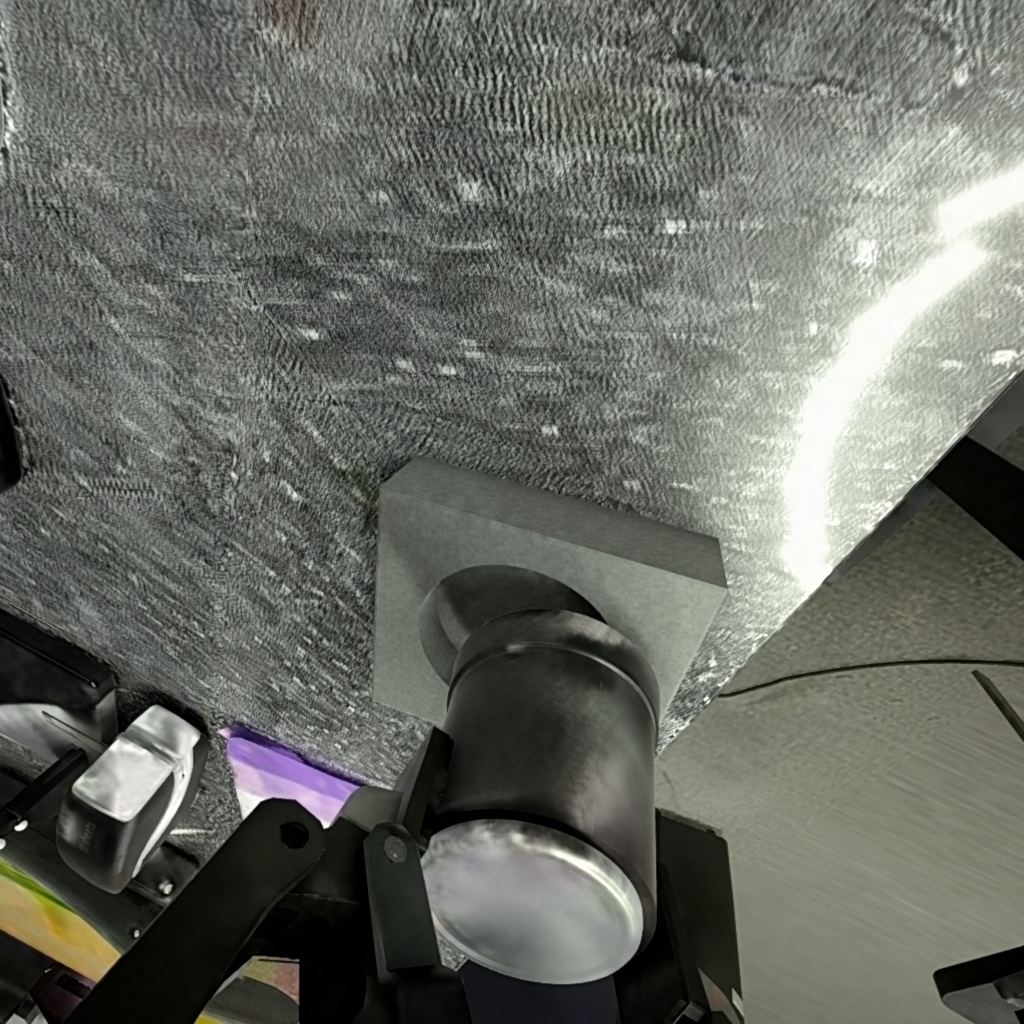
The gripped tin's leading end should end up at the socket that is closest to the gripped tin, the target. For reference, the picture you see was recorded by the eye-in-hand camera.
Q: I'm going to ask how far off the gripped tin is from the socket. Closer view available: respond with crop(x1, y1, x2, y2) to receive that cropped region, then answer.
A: crop(320, 454, 890, 1024)
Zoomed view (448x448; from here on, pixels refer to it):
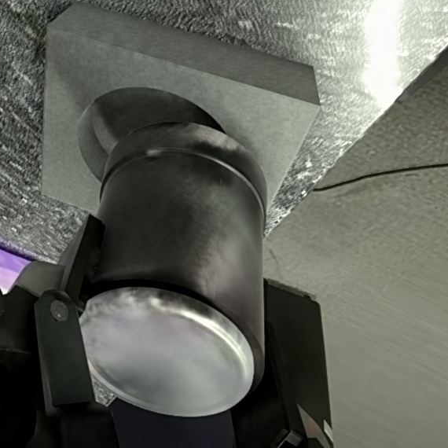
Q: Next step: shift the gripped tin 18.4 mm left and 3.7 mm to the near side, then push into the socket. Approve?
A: No. Swing the gripped tin's back end 3° left and 6° to the far side, pivoting on its leading end. Then make that move, and guide it straight in.
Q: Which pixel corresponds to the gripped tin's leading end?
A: (183, 188)
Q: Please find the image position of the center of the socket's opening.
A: (152, 154)
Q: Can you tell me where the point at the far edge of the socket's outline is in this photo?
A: (138, 206)
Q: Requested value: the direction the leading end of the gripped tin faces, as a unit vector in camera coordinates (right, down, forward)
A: [0.19, -0.38, 0.90]
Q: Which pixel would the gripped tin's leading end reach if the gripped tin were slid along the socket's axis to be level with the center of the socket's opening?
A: (187, 172)
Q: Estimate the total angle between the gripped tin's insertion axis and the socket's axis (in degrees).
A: 7°
